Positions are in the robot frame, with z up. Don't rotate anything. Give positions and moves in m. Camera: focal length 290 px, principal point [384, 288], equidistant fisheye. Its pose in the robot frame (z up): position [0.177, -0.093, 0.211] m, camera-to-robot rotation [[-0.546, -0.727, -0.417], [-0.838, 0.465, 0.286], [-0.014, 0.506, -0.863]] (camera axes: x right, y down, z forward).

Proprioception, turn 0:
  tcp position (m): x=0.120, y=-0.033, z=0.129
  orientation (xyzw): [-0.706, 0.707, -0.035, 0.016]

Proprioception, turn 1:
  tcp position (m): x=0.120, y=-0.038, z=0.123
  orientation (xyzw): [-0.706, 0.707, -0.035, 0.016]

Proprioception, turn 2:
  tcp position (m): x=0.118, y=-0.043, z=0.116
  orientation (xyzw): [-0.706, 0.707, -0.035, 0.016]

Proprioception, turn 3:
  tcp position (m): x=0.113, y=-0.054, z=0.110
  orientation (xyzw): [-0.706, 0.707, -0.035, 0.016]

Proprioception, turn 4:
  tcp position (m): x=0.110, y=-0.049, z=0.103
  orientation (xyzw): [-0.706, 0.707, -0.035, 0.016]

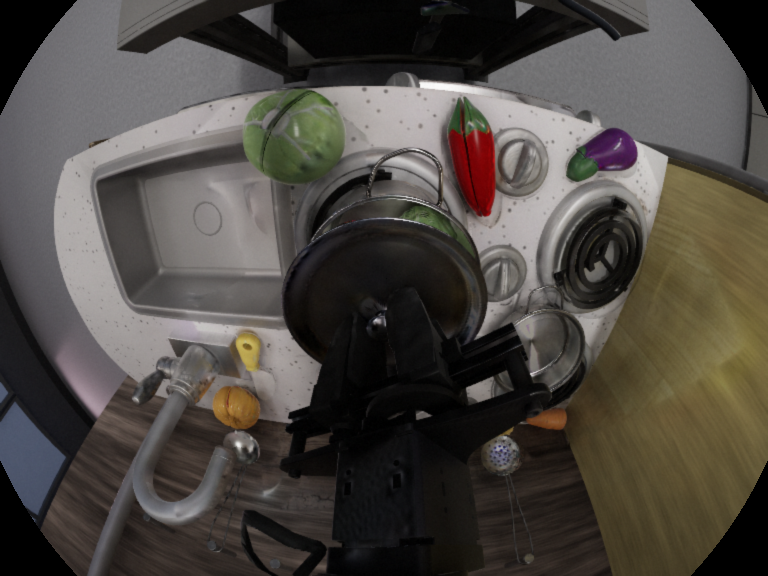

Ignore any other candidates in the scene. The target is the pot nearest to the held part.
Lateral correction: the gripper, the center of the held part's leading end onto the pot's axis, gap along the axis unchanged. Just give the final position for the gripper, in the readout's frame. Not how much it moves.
x=0.112, y=-0.055, z=0.103
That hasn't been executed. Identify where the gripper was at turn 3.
x=0.113, y=-0.054, z=0.110
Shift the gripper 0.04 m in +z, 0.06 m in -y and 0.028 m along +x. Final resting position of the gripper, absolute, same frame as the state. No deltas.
x=0.138, y=-0.109, z=0.143
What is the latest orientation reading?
[-0.706, 0.707, -0.035, 0.016]
